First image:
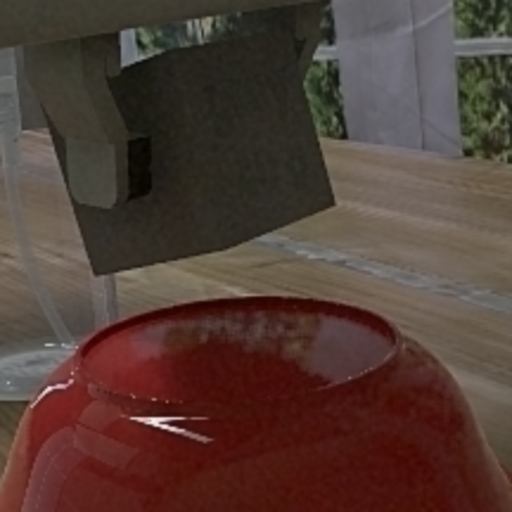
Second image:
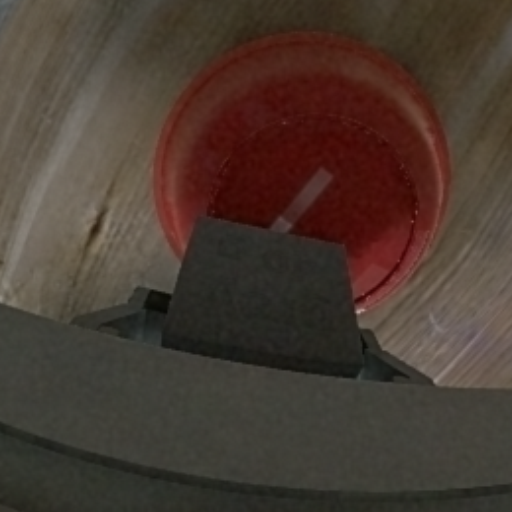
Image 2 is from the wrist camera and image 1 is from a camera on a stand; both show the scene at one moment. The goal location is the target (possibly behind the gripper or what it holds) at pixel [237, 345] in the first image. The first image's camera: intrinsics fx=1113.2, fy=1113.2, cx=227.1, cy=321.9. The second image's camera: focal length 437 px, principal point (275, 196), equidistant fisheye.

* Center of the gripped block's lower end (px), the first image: (215, 241)
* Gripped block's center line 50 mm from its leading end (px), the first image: (167, 74)
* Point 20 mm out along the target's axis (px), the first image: (232, 275)
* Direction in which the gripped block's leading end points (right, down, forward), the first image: [0.28, 0.95, 0.15]
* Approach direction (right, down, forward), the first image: [0.07, 0.95, 0.30]
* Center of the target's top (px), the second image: (315, 223)
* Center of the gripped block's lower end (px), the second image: (256, 284)
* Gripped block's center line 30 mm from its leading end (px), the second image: (251, 345)
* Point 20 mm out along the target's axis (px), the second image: (320, 241)
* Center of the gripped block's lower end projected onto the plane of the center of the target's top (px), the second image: (257, 259)
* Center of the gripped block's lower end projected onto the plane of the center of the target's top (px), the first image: (221, 315)

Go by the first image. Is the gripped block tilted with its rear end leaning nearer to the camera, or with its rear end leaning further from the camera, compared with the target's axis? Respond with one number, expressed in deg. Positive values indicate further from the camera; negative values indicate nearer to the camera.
8.3

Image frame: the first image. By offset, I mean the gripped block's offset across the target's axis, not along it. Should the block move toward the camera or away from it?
toward

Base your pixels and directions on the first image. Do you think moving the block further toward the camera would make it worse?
No

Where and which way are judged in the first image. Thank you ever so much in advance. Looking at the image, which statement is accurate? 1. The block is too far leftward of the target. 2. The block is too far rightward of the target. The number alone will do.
1

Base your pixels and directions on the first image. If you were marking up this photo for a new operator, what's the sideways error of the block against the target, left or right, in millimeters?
Left, 4.1 mm

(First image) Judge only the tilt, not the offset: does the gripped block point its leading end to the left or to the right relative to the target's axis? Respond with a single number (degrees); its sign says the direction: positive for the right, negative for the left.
12.1

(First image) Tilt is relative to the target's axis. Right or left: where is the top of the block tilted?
left

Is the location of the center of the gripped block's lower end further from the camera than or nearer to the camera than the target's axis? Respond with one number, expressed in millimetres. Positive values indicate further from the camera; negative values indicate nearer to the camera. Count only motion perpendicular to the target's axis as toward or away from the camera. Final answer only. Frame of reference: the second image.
14.1

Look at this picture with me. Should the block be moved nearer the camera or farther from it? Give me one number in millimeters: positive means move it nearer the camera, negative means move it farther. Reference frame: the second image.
+14.1 mm
